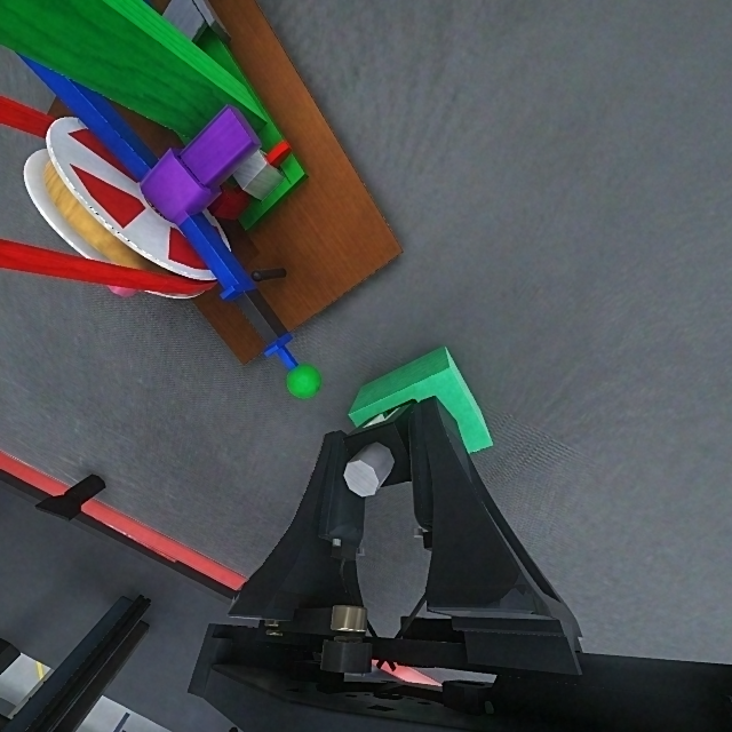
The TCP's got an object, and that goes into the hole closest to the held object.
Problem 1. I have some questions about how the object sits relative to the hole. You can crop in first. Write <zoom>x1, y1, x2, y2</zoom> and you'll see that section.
<zoom>310, 360, 510, 560</zoom>
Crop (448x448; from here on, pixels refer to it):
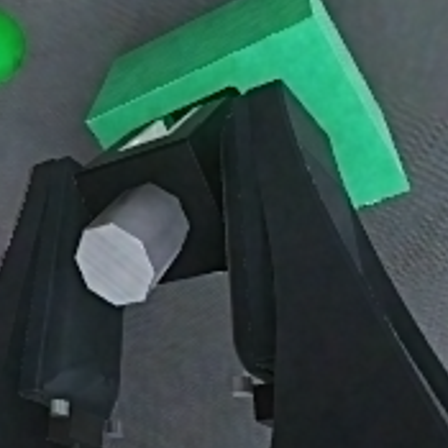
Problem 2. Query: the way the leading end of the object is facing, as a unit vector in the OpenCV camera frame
[0.43, -0.15, 0.89]
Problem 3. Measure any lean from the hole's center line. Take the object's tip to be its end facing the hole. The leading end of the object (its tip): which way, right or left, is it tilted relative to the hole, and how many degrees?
Right, 15°
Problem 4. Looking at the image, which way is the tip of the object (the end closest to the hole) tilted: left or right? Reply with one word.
right
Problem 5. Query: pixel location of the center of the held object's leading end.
(201, 163)
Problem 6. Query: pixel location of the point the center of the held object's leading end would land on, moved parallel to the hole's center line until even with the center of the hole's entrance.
(204, 141)
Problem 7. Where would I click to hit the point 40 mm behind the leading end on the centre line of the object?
(130, 245)
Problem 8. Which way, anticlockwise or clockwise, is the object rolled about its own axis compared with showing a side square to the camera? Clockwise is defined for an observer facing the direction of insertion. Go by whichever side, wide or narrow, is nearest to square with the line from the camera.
Clockwise
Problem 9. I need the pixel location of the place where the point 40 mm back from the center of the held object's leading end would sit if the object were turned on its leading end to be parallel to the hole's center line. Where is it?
(184, 294)
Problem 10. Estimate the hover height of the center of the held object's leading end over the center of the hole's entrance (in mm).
9.4 mm
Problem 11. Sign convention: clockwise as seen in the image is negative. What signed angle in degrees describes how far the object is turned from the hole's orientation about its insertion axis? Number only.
-2
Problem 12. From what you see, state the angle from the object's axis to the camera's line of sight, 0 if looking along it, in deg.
29 deg
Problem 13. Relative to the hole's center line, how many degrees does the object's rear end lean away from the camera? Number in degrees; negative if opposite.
-10
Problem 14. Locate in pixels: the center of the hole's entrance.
(209, 149)
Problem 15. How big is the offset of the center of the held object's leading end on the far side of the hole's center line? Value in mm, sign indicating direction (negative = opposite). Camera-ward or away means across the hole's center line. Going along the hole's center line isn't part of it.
-2.3
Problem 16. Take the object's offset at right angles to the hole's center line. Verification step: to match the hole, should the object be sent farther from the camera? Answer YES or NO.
YES
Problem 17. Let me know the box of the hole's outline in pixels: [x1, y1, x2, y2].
[133, 83, 287, 209]
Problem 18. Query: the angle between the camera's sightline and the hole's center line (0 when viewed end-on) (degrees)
34 deg
